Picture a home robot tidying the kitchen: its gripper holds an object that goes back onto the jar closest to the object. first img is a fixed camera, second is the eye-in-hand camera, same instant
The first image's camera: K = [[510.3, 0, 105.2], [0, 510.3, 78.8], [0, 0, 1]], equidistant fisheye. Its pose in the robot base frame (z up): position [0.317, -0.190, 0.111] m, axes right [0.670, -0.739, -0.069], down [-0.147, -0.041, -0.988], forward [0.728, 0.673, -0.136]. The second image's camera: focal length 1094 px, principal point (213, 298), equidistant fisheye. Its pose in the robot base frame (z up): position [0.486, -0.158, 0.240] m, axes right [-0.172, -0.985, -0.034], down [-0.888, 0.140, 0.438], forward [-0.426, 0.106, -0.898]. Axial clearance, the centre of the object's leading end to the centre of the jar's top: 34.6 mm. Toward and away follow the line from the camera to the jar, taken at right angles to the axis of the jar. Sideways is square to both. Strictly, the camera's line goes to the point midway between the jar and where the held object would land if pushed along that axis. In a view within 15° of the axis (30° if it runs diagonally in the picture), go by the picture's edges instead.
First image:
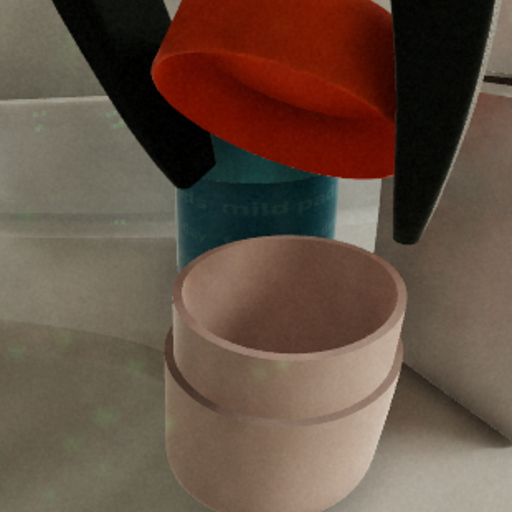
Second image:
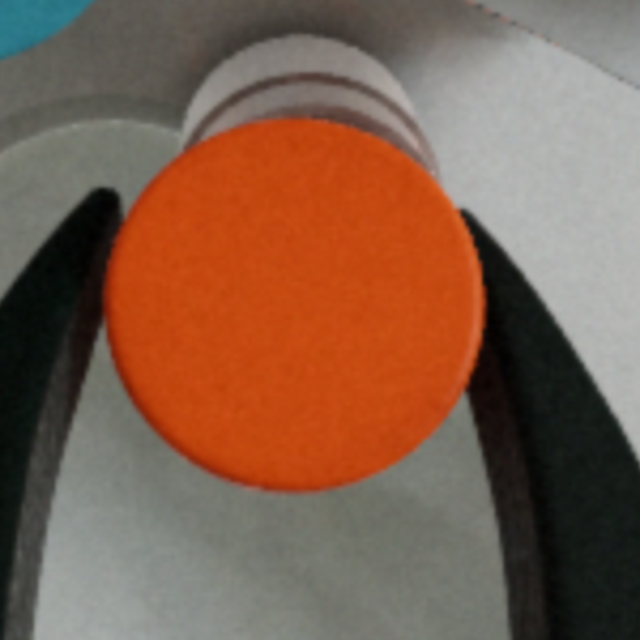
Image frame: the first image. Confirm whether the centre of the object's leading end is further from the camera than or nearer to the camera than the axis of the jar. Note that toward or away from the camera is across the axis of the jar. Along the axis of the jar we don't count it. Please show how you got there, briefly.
The first image: leading end at (277, 125), jar at (290, 286)
The second image: leading end at (291, 319), jar at (310, 234)
Let g be the gap along the axis, d the offset away from the first image's camera, and s the offset to the right in the first image
s ≈ -4.0 mm
In the first image it looks 30.8 mm out along the axis: 0.85 g + 0.52 d + 0.01 s = 30.8
In the second image it looks 12.8 mm out along the axis: 0.39 g - 0.85 d - 0.37 s = 12.8
Solving: g = 34.7 mm, d = 2.6 mm
So: Further
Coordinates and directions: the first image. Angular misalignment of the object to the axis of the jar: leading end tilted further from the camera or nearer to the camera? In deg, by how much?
Nearer, 34 degrees
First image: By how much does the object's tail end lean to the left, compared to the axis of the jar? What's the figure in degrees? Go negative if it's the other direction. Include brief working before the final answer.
Leading end at (277, 125)
10 mm back along its center line: (293, 81)
If it were straight, that would be at (277, 74)
The difference has a component of 15.8 px to the right
At about 4.98 px/mm, that's 15.8 / 4.98 = 3.2 mm
Its tail end leans asin(3.2 / 10) = 19° that way, so its leading end points to the left
So: -19
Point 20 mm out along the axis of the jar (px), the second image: (316, 280)
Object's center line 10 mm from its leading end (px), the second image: (293, 306)
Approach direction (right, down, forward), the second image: [0.03, -0.44, 0.90]
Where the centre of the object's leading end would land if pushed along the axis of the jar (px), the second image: (285, 234)
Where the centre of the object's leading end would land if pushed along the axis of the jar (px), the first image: (272, 279)
